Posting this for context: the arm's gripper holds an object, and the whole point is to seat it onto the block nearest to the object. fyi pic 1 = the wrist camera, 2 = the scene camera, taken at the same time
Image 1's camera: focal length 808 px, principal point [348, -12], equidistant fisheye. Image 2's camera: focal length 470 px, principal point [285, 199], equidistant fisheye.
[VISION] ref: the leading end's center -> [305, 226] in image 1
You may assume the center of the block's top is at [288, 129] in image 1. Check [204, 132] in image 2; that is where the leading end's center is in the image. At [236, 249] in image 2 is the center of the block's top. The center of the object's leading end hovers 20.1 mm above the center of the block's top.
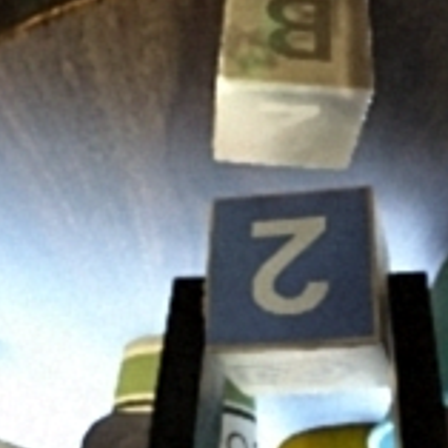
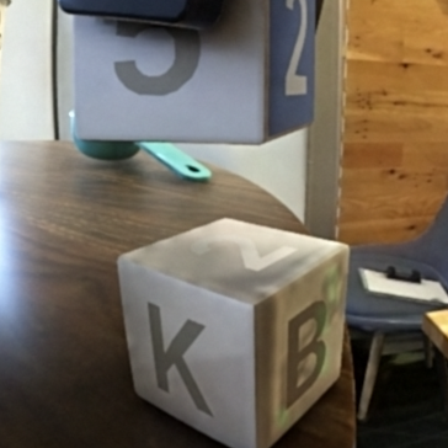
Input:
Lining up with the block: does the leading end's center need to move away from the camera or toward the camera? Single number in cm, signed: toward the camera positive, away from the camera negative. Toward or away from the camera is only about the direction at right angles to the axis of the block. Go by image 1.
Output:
0.4
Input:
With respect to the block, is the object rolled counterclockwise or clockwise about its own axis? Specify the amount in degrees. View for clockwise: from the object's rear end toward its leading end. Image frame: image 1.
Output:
counterclockwise, 18 degrees
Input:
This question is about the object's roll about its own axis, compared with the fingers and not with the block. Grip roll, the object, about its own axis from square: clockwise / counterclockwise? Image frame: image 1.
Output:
counterclockwise
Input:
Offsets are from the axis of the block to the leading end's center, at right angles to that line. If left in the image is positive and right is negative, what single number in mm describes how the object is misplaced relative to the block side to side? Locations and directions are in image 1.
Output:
-3 mm
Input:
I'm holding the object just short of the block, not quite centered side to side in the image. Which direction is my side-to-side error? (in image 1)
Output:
Rightward.
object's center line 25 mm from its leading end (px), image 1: [306, 350]
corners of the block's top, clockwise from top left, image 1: [218, 78], [374, 91], [348, 171], [211, 162]
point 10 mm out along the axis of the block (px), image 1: [287, 171]
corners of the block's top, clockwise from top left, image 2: [114, 254], [225, 215], [352, 243], [254, 305]
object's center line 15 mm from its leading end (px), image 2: [204, 37]
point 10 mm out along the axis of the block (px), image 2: [235, 192]
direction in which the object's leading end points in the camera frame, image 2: [-0.01, 0.97, 0.24]
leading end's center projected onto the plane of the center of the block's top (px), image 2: [207, 251]
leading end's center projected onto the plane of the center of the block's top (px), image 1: [304, 139]
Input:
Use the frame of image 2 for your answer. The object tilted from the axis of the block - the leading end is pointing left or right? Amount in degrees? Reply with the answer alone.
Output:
0 degrees
